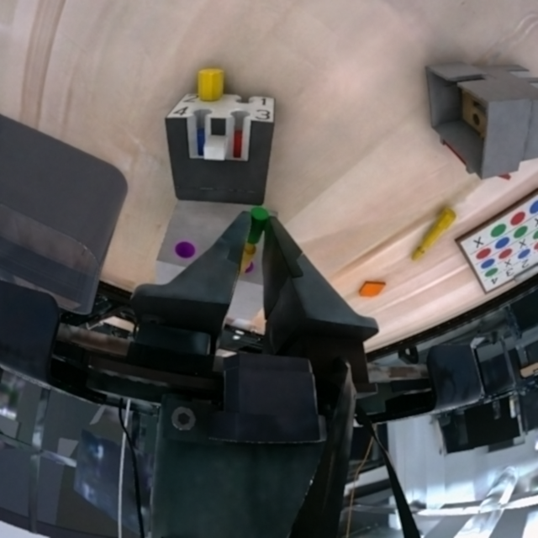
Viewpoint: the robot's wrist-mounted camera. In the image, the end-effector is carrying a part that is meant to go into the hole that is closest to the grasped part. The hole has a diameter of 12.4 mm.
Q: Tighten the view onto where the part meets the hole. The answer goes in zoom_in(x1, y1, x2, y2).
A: zoom_in(200, 210, 300, 310)
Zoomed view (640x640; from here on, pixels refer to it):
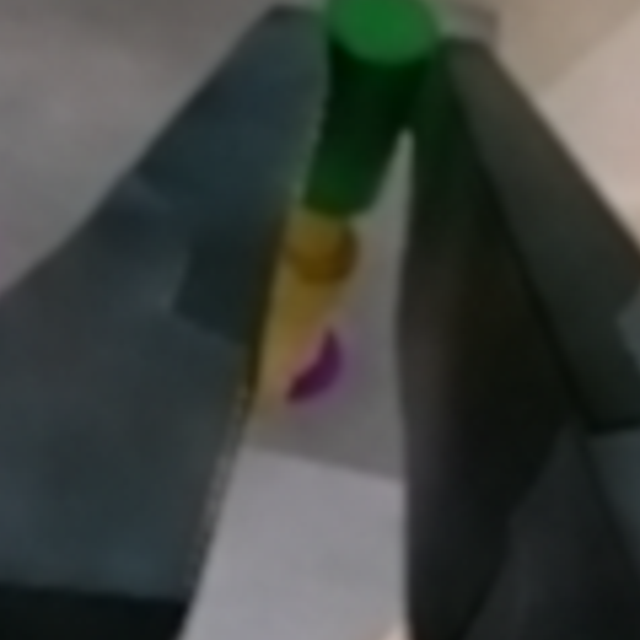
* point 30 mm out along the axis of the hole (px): [373, 171]

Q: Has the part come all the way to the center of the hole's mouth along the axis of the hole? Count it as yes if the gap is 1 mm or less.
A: yes

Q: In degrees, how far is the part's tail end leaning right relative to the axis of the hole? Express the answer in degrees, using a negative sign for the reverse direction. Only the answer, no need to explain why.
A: -7

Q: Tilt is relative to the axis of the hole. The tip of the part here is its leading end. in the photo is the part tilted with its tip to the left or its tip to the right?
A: right
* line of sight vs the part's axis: 35°

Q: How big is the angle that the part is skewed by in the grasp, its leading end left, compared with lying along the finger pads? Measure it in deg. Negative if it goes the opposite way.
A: 0
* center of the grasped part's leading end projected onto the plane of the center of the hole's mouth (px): [256, 413]
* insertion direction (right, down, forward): [-0.36, 0.53, 0.77]

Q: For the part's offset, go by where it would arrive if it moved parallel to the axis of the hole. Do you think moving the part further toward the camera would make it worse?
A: Yes

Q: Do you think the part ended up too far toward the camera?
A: Yes
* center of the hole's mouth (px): [279, 345]
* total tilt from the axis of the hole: 7°
